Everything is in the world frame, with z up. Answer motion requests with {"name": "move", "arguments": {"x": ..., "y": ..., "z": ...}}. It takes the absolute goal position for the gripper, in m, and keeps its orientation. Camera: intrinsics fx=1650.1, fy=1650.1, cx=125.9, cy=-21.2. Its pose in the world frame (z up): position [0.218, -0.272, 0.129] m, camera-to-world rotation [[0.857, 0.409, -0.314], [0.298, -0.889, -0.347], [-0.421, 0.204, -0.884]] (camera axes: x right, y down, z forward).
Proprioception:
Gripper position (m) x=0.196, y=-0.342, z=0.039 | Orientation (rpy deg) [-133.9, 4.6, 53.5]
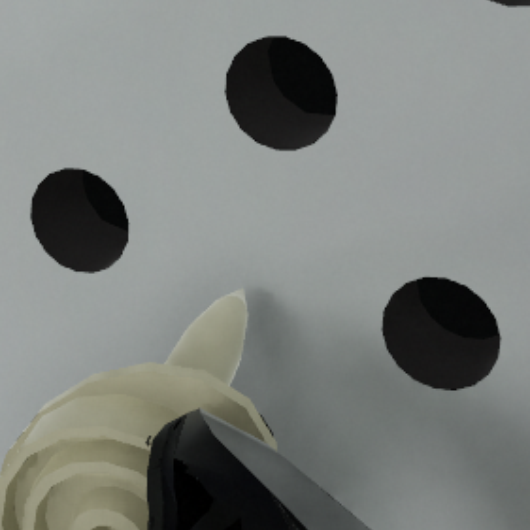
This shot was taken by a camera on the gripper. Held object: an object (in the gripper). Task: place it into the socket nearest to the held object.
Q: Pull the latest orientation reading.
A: [-133.9, 4.6, 53.5]
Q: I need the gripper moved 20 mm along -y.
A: {"name": "move", "arguments": {"x": 0.196, "y": -0.362, "z": 0.039}}
